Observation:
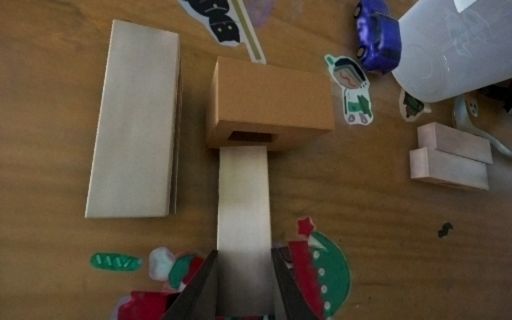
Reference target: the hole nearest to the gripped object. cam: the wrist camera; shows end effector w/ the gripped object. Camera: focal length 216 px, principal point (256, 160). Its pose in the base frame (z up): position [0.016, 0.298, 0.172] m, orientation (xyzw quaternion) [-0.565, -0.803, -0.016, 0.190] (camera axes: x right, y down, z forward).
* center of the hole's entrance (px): (254, 137)
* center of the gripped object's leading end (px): (243, 150)
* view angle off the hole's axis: 73.2°
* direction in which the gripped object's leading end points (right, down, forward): [-0.03, -0.94, 0.34]
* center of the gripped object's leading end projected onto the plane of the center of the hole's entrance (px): (243, 142)
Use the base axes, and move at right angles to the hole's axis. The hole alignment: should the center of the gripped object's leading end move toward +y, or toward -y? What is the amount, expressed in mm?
+y, 3 mm
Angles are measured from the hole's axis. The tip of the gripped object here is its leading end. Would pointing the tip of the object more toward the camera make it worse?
No
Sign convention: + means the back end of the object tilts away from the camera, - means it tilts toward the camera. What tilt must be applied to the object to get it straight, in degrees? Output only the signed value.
+8.9
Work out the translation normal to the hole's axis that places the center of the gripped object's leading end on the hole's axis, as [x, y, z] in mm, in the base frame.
[-1.1, 3.0, 9.9]
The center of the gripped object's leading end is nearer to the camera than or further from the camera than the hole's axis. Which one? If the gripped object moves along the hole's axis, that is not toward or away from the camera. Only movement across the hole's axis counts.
further
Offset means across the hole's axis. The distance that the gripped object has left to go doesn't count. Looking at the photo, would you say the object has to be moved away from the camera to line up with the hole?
No
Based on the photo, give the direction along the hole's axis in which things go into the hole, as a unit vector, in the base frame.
[-0.94, -0.34, 0.00]
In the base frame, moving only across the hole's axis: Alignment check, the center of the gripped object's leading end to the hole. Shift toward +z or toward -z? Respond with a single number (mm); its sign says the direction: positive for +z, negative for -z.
10
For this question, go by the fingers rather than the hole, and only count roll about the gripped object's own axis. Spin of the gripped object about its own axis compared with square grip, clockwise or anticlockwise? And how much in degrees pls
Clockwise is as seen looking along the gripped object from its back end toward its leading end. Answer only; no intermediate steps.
clockwise, 1.3°
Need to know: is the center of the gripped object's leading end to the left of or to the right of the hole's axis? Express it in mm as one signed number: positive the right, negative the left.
-6
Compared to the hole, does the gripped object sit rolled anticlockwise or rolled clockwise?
anticlockwise
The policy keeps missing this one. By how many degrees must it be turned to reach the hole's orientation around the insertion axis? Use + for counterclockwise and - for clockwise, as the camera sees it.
-17.2°
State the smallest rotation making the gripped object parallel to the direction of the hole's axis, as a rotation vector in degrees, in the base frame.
[-3, 8, 3]
